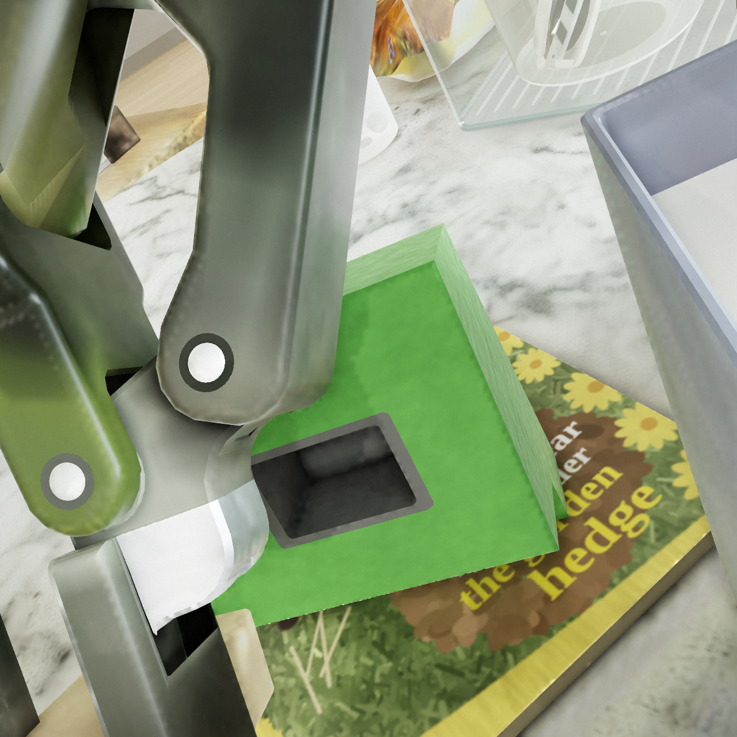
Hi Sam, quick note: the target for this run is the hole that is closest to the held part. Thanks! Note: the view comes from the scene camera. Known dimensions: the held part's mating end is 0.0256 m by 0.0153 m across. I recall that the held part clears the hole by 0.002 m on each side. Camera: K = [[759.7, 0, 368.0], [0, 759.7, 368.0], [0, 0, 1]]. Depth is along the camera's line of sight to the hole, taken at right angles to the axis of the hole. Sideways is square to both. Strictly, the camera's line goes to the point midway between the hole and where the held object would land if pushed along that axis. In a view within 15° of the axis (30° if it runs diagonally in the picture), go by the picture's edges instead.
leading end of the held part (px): (195, 664)
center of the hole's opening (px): (331, 485)
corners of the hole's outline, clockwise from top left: (246, 466), (378, 423), (418, 503), (289, 540)
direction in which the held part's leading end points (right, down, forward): [0.10, -0.07, 0.99]
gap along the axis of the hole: 34.6 mm
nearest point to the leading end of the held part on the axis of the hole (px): (289, 607)
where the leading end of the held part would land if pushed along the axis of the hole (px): (252, 537)
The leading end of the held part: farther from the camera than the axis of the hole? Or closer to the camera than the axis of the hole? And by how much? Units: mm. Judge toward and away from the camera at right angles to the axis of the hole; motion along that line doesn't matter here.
20.2 mm farther
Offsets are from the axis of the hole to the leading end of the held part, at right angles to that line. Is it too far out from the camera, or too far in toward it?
Too far out from the camera, 20.2 mm.
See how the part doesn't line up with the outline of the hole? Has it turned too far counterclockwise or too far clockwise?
clockwise
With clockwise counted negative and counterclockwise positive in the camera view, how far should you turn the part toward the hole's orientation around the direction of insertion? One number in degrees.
+6°
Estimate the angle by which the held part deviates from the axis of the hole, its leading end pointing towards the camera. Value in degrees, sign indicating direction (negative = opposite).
-21
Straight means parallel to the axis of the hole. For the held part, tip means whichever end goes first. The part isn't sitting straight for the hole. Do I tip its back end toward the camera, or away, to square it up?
Away
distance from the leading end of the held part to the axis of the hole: 23.0 mm
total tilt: 22°
